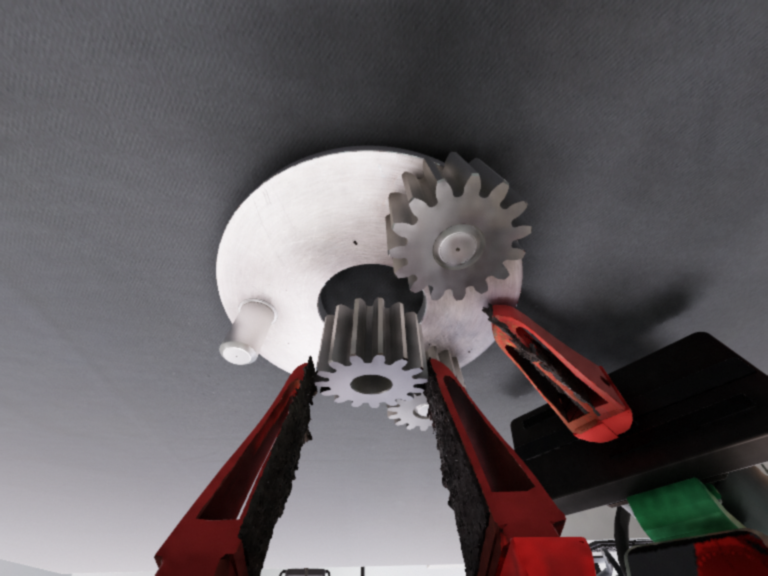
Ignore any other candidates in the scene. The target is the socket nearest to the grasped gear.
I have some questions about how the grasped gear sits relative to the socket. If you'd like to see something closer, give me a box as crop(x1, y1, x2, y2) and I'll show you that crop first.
crop(280, 210, 460, 390)
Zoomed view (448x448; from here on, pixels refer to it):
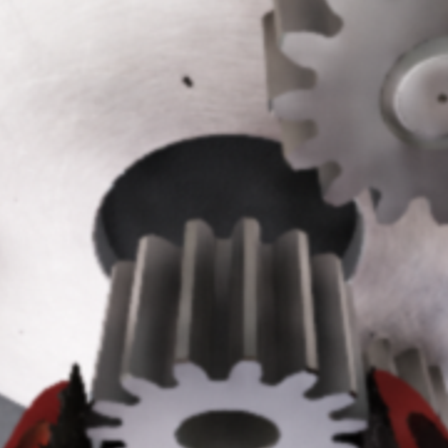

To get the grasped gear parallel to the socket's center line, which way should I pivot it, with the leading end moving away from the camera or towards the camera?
away

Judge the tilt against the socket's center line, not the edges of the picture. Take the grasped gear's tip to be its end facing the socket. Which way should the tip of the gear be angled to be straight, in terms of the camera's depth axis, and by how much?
Away from the camera, 7°

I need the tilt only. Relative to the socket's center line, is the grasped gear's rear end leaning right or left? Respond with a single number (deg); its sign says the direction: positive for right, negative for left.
0

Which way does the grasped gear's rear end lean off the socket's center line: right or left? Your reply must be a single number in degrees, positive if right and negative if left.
0

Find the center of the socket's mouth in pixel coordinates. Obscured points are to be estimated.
(230, 248)

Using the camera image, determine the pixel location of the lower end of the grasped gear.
(230, 298)

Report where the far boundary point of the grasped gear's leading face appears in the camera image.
(229, 364)

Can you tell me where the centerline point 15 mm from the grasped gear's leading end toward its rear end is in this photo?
(228, 374)

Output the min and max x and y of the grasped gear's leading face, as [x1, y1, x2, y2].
[107, 215, 351, 363]

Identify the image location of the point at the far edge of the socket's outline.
(229, 337)

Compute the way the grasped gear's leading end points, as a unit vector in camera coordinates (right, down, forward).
[-0.01, -0.70, 0.71]

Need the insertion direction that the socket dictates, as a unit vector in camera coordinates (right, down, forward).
[-0.02, -0.61, 0.79]

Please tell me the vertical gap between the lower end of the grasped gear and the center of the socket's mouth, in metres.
0.0128

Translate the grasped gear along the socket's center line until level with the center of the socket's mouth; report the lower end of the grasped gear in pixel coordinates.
(230, 249)

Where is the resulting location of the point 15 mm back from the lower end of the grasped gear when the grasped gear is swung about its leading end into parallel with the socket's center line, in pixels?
(229, 368)

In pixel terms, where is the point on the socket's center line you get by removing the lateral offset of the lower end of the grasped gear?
(229, 297)
